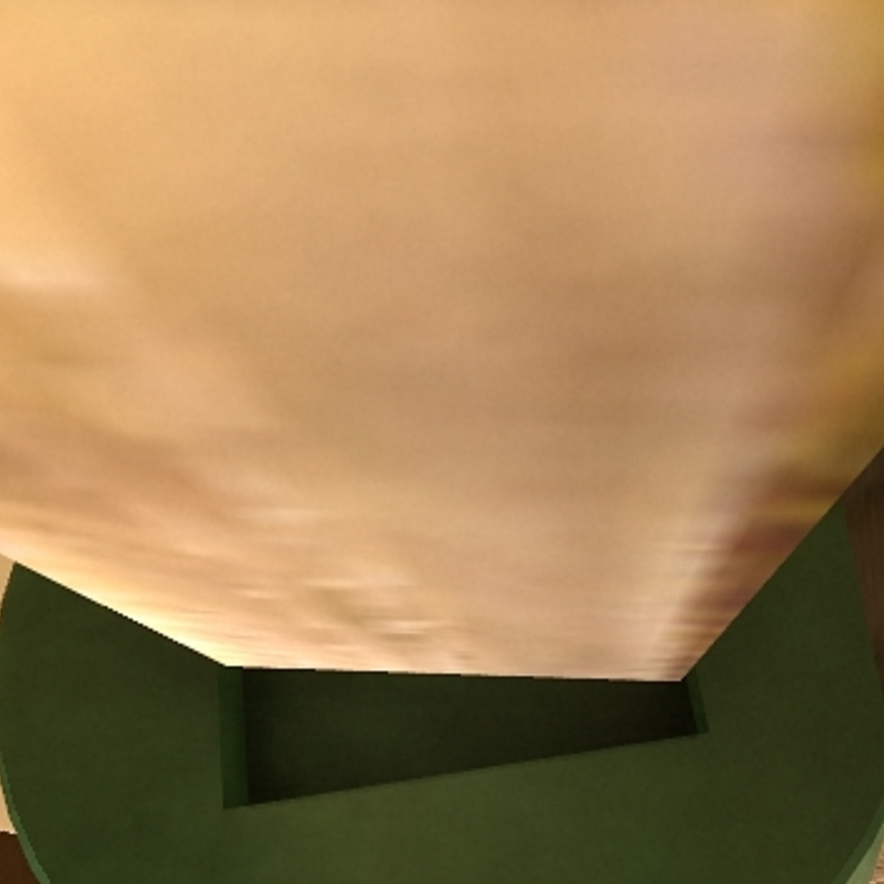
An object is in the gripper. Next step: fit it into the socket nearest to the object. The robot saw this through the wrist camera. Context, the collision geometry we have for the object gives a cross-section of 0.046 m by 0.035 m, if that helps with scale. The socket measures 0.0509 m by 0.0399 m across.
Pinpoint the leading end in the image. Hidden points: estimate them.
(457, 504)

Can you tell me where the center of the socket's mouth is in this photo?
(442, 603)

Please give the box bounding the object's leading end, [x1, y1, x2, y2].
[226, 337, 684, 681]

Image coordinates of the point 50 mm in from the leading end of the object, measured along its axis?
(416, 363)

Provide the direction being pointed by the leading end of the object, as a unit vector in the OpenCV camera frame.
[0.07, 0.18, 0.98]

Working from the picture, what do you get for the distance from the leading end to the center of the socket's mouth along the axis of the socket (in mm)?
14 mm

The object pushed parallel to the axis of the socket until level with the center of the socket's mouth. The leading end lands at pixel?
(472, 570)

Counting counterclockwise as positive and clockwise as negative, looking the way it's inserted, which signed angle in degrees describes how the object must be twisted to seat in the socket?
11°

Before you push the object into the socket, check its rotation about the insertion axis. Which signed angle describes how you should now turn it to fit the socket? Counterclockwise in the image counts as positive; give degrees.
+11°

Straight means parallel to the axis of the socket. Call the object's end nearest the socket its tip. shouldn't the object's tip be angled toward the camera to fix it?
yes

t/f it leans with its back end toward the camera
true

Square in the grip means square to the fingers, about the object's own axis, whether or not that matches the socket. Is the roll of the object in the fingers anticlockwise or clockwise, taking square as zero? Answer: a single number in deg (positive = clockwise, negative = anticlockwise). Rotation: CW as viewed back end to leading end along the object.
10

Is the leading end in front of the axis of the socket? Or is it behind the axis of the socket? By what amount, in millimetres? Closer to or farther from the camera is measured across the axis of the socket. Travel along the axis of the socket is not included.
behind, 3 mm

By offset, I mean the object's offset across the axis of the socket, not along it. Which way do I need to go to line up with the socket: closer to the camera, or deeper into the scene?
Closer to the camera.
